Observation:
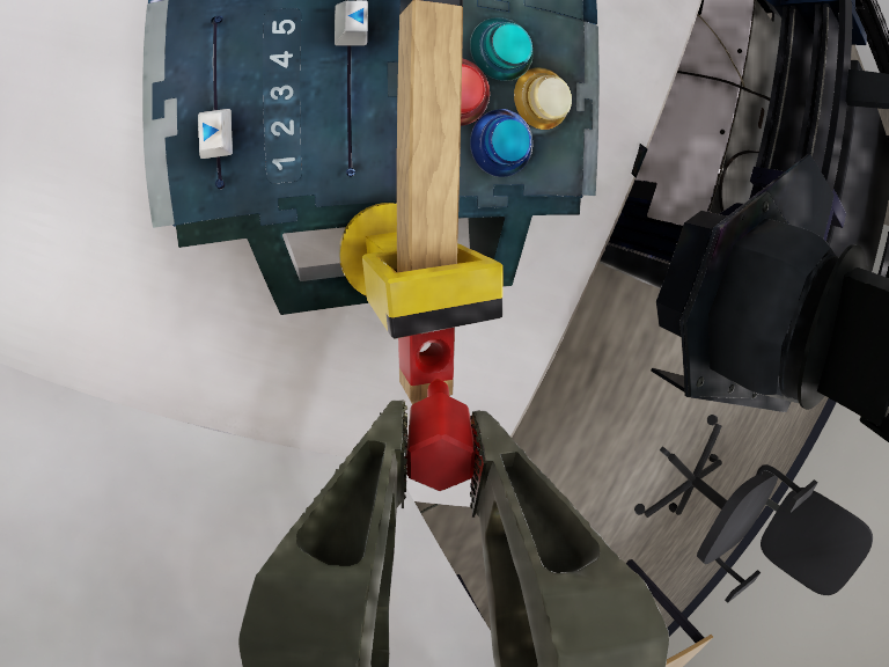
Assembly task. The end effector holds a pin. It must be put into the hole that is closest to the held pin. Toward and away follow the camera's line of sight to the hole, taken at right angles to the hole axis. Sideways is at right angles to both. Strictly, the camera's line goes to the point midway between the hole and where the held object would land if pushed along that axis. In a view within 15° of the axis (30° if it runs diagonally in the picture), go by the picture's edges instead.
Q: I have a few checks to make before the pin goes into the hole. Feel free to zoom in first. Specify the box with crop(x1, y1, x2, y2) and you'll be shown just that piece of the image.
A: crop(370, 320, 500, 450)
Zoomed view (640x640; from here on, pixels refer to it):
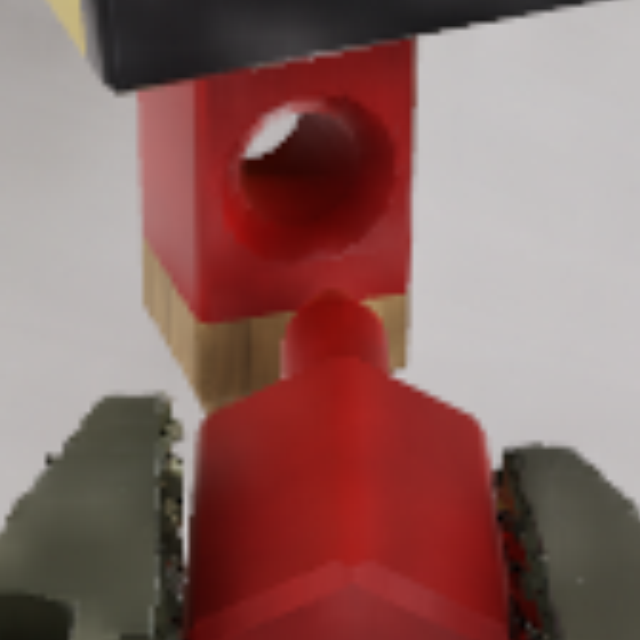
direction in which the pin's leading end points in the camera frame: [-0.03, -0.38, 0.92]
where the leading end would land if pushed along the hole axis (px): [317, 284]

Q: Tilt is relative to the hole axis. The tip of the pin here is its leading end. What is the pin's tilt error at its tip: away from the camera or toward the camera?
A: The tip is off by 10.8° away from the camera.

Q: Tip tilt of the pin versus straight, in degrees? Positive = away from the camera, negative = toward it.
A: +10.8°

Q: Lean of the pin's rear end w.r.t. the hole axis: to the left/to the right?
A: left
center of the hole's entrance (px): [309, 180]
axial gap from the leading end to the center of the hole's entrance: 3.4 mm

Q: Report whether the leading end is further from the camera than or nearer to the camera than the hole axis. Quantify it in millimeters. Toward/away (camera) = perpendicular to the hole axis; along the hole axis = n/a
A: further, 7.2 mm

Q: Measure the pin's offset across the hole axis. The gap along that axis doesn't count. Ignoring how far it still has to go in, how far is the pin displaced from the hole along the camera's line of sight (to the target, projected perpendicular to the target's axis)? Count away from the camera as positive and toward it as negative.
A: +7.2 mm
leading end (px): [334, 306]
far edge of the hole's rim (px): [352, 236]
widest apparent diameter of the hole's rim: 168 px
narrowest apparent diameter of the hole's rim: 142 px
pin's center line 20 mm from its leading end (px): [339, 465]
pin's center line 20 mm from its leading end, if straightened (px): [446, 454]
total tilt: 19.1°
